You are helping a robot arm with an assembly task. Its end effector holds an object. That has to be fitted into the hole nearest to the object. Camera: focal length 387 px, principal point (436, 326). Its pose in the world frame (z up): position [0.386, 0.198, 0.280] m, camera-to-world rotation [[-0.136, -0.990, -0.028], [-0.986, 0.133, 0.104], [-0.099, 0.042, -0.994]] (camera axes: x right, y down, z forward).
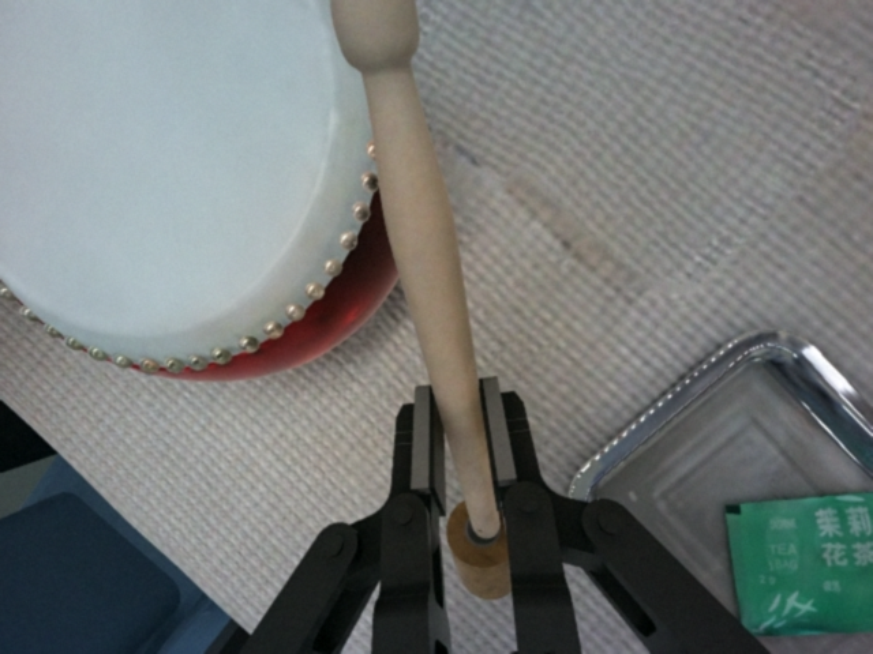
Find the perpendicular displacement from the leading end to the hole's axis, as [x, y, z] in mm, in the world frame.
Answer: [-0.2, 2.5, 0.3]
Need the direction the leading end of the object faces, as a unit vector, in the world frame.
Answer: [-0.75, 0.00, -0.67]
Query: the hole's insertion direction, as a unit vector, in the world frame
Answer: [-0.84, 0.00, -0.55]
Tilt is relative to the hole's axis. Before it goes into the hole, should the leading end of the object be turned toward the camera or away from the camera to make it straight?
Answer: toward
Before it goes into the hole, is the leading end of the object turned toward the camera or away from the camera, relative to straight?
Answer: away
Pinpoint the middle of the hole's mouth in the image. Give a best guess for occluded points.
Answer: (482, 528)
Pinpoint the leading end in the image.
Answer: (486, 524)
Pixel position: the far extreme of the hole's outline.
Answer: (479, 514)
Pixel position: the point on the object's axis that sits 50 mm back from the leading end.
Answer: (477, 486)
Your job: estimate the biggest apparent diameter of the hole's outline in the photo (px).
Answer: 31 px
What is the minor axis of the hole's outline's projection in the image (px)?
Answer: 30 px
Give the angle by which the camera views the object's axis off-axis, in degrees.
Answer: 19.0°
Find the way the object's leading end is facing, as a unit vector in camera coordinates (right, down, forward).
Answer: [0.17, 0.71, 0.68]
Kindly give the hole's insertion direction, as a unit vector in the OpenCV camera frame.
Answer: [0.17, 0.81, 0.57]
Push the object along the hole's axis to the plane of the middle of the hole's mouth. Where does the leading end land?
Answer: (486, 527)
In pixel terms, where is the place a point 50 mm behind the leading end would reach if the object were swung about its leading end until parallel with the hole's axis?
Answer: (476, 472)
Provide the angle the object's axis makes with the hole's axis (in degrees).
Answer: 8.6°
